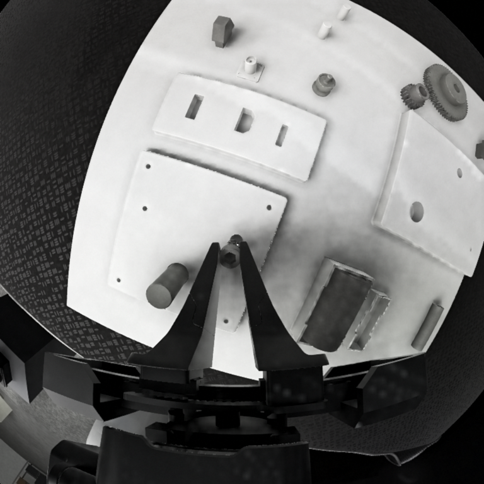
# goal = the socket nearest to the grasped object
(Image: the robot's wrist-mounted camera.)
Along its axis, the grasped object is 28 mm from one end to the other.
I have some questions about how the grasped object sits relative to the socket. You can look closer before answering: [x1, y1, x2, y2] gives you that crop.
[190, 210, 290, 310]
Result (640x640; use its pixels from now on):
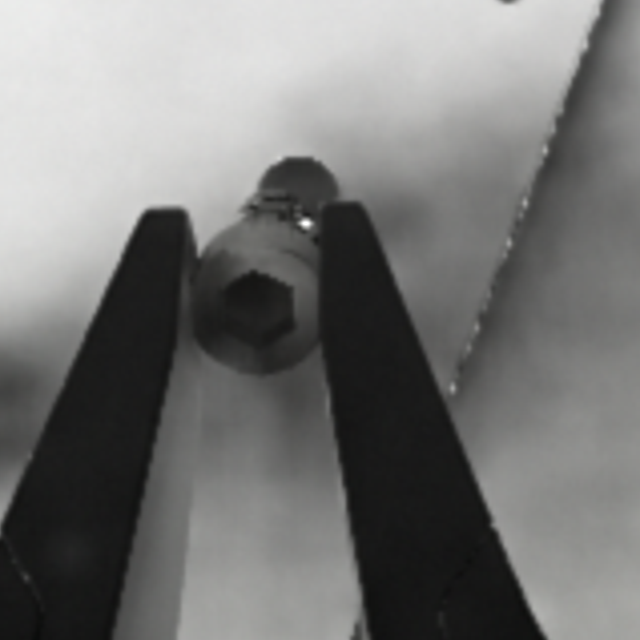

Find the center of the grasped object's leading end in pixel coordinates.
(273, 224)

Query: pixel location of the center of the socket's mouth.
(298, 198)

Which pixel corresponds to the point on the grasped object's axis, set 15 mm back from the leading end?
(265, 266)

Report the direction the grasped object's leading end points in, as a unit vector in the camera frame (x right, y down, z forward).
[0.02, -0.26, 0.97]

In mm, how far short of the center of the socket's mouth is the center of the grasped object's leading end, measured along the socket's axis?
Can't tell exactly when looking along the axis: roughly 0 to 14 mm. A side view would help.

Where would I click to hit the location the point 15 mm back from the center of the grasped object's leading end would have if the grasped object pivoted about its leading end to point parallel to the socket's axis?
(267, 253)

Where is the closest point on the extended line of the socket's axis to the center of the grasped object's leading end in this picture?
(298, 199)

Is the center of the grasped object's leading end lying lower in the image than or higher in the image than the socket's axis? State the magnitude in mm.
lower, 2.8 mm

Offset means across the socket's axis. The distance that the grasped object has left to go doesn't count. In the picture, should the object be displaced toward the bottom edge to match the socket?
No

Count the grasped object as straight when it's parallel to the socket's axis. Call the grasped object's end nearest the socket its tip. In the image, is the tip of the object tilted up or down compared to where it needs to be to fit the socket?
up

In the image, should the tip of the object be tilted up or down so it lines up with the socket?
down

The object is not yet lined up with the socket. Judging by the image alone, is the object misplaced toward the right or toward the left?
Toward the left

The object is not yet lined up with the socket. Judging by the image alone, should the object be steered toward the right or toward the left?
Toward the right

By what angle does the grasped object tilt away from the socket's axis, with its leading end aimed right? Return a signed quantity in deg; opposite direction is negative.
1.0
